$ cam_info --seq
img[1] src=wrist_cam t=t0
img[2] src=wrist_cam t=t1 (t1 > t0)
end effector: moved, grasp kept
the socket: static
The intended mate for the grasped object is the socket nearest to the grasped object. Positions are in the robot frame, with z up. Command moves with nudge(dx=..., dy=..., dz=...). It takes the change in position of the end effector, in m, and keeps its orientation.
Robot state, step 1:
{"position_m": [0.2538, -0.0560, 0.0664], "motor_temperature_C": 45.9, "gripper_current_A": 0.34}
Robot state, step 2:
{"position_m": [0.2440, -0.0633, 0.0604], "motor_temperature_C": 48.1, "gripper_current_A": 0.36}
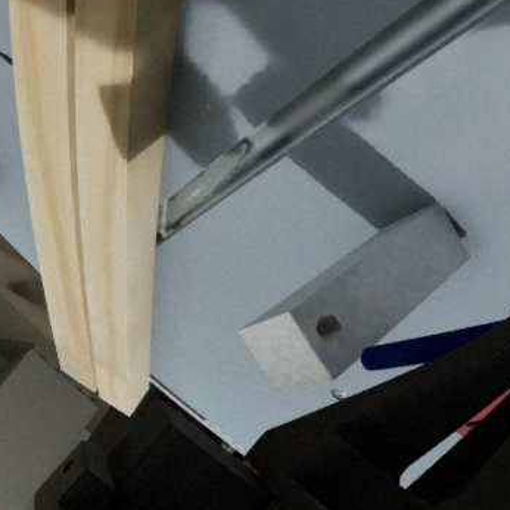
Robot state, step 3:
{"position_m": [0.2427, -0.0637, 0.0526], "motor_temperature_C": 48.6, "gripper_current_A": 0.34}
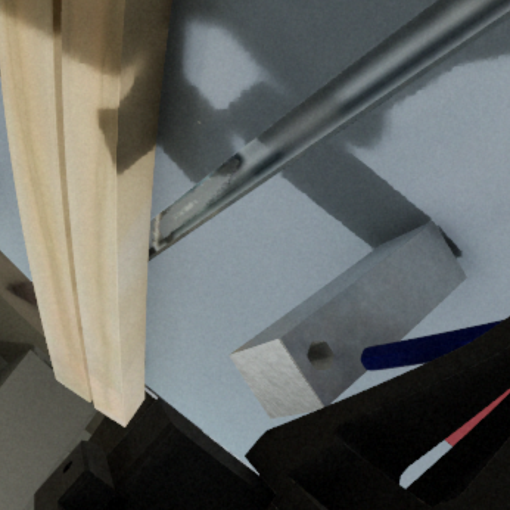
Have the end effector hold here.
nudge(dx=0.0000, dy=0.0000, dz=0.0000)
